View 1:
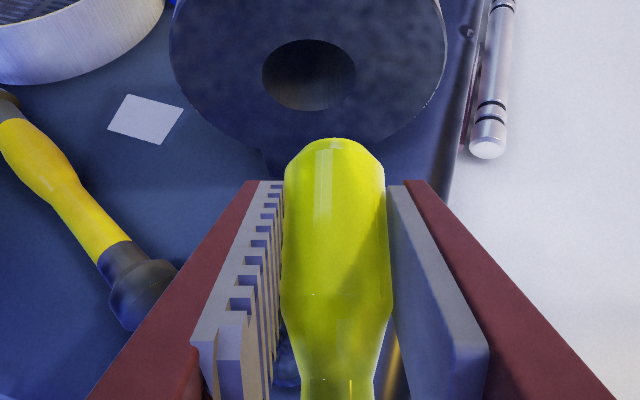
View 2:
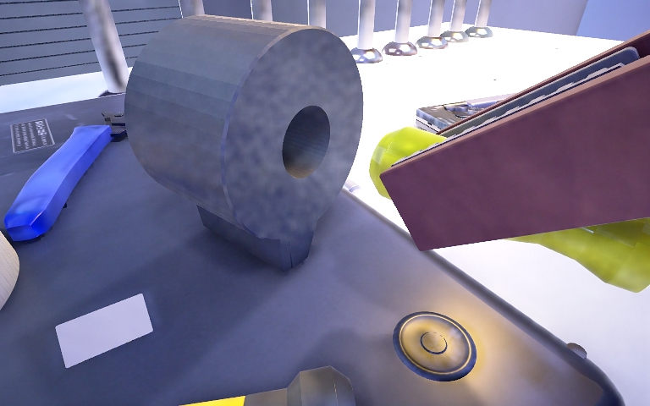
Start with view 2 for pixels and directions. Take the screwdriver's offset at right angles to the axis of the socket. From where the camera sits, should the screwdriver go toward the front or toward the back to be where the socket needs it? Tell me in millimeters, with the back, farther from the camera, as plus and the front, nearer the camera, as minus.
-4.0 mm
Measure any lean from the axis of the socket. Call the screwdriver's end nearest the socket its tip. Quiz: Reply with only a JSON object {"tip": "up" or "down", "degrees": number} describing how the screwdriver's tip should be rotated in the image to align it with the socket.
{"tip": "down", "degrees": 3.5}
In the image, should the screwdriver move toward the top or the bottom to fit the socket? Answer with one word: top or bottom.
bottom
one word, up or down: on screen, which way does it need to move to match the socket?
down
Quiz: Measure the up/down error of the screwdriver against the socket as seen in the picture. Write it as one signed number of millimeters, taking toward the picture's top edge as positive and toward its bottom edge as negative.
+2.3 mm
